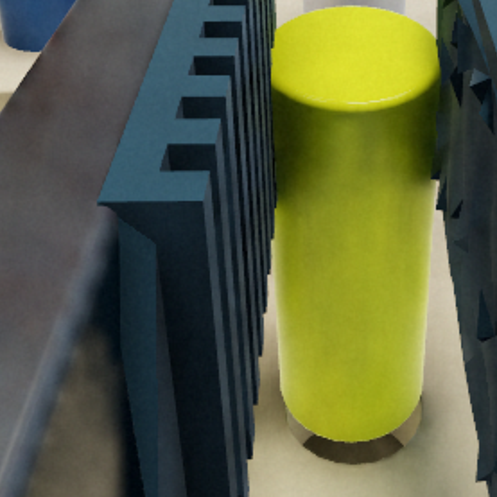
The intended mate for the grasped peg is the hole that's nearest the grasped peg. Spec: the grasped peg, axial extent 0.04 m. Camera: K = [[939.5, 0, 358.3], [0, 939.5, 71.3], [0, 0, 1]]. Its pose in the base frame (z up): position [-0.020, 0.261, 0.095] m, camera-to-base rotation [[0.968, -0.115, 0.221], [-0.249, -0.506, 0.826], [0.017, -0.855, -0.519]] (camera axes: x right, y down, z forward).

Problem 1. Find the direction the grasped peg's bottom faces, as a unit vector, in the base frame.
[0.03, 0.05, -1.00]
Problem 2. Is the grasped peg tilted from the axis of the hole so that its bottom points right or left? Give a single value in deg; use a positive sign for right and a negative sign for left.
+1
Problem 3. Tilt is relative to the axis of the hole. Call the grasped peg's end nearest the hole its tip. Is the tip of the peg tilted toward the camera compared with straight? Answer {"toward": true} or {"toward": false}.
{"toward": false}
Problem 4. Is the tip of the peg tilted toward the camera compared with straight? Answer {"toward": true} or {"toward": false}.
{"toward": false}
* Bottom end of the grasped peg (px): (351, 381)
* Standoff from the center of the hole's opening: 2.7 mm
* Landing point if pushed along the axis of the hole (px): (351, 399)
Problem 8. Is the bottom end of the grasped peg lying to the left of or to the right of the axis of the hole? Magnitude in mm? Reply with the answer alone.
0.3 mm left
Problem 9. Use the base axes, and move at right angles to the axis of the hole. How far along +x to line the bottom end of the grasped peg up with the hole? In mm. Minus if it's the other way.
+0.2
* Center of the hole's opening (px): (353, 402)
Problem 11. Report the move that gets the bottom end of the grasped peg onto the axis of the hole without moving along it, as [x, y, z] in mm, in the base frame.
[0.2, -0.5, 0.0]
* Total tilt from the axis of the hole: 3 deg
